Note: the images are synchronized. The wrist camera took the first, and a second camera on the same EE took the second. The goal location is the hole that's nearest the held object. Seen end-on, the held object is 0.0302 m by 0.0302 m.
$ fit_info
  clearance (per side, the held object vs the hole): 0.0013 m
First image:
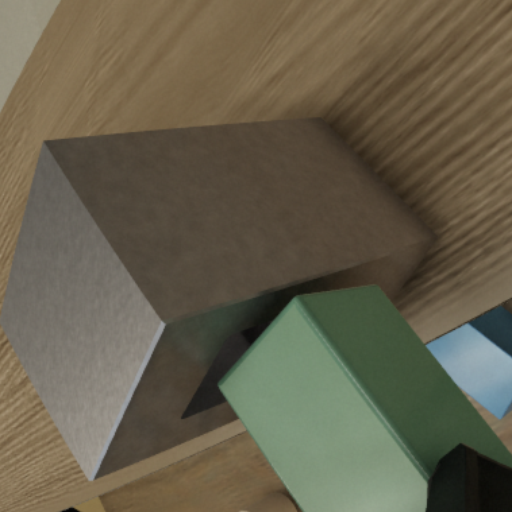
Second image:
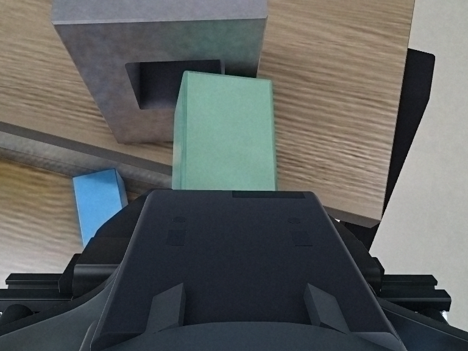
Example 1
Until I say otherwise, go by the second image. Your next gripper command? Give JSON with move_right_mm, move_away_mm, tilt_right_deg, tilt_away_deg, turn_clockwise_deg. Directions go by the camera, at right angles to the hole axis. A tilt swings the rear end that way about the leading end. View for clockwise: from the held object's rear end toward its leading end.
{"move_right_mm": -14.8, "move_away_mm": -0.9, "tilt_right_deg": 3, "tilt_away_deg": 2, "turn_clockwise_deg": -11}

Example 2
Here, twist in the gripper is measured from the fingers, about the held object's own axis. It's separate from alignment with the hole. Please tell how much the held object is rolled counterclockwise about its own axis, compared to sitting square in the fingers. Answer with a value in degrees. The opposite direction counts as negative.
-10
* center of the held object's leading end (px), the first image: x=297, y=332
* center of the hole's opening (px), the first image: x=256, y=360
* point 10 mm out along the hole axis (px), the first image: x=282, y=393
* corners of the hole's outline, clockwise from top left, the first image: x=228, y=335, x=335, y=298, x=278, y=379, x=178, y=421
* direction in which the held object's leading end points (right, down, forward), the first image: [-0.56, -0.71, 0.42]
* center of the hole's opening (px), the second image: x=178, y=86
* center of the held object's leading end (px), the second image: x=220, y=96
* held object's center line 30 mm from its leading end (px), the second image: x=221, y=174
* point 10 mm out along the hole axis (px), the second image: x=179, y=111
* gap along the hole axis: 4.0 mm
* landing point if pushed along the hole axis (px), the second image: x=219, y=86
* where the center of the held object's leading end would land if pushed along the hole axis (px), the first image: x=286, y=319
